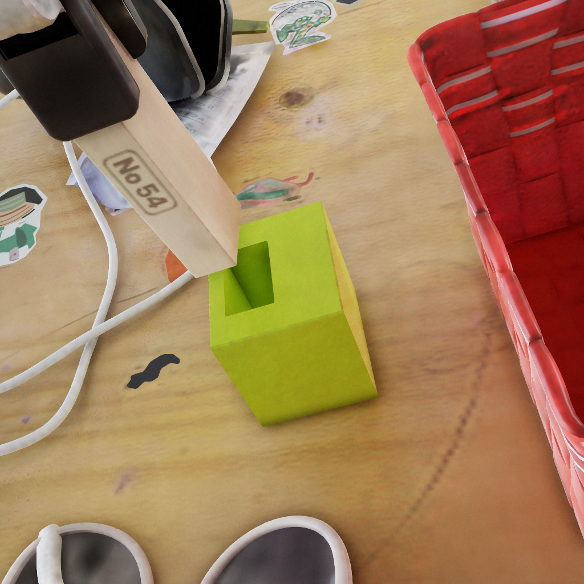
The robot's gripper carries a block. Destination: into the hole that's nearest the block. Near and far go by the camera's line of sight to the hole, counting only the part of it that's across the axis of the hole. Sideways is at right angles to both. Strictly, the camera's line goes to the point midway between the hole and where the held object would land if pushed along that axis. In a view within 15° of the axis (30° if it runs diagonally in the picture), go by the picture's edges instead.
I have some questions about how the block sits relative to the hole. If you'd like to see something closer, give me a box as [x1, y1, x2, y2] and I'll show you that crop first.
[50, 0, 380, 330]
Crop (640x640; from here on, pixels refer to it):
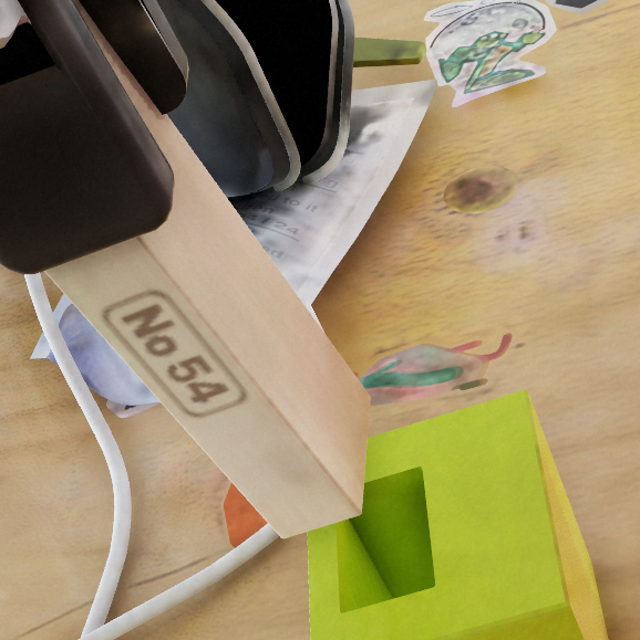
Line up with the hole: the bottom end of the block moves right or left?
Right
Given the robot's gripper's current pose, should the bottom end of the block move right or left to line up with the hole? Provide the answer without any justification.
Right
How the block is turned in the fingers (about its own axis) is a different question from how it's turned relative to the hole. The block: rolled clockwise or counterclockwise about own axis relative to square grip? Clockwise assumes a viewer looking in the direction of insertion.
Clockwise
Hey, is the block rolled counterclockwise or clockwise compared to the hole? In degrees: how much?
Clockwise, 7.0°
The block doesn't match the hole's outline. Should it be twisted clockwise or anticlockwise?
anticlockwise
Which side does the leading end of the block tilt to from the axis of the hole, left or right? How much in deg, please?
Right, 7.8°
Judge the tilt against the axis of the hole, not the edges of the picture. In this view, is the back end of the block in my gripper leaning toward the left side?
Yes
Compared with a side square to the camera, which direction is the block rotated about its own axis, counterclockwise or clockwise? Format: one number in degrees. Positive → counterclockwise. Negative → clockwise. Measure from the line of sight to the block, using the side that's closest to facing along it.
-30.8
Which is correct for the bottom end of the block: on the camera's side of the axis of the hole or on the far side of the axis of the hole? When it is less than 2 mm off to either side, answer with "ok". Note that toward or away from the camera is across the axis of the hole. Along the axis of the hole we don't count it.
Far side
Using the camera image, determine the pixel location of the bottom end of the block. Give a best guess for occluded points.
(328, 466)
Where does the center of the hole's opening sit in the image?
(382, 537)
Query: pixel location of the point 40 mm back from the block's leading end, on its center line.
(177, 278)
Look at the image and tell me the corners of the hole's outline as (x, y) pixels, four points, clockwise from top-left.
(334, 492), (422, 465), (435, 586), (340, 613)
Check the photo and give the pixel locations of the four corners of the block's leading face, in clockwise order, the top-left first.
(296, 422), (371, 396), (362, 515), (282, 540)
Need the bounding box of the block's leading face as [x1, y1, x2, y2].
[282, 396, 371, 540]
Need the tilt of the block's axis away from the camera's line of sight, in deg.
52.2°
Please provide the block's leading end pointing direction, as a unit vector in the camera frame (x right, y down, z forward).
[0.42, 0.57, 0.70]
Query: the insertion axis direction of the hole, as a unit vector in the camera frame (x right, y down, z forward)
[0.30, 0.62, 0.72]
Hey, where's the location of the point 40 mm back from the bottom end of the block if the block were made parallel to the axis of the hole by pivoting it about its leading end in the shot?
(215, 261)
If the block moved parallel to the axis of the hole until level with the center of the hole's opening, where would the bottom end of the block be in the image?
(357, 519)
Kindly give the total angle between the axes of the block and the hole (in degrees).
8.0°
